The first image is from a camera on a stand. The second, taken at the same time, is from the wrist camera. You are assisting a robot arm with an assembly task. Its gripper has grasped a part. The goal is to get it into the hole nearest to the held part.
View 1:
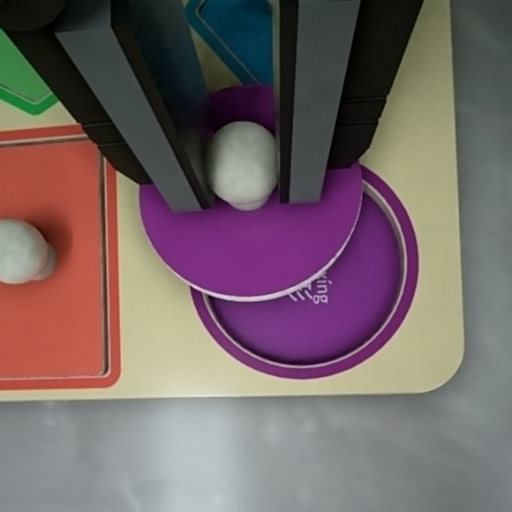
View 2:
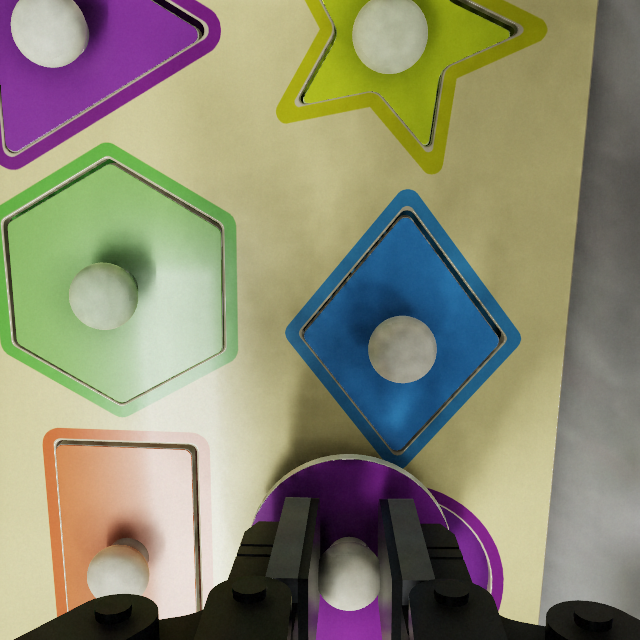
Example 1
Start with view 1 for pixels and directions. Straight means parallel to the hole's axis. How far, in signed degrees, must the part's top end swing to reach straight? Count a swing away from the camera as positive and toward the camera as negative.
-5°

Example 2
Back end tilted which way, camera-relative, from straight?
Away from the camera.

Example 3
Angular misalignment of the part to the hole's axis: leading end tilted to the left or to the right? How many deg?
1 degree left

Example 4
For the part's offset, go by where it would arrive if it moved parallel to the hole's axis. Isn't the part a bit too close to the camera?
No
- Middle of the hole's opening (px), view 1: [300, 264]
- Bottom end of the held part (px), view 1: [249, 195]
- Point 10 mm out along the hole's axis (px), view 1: [301, 252]
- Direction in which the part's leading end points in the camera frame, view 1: [0.08, 0.11, 0.99]
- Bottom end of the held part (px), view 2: [349, 550]
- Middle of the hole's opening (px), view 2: [392, 583]
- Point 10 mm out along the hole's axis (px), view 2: [393, 611]
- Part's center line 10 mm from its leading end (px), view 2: [349, 573]
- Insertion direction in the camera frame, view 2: [0.06, -0.25, 0.97]
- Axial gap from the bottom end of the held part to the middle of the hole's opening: 8 mm
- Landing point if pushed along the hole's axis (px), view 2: [350, 531]
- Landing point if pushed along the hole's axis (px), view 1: [253, 209]
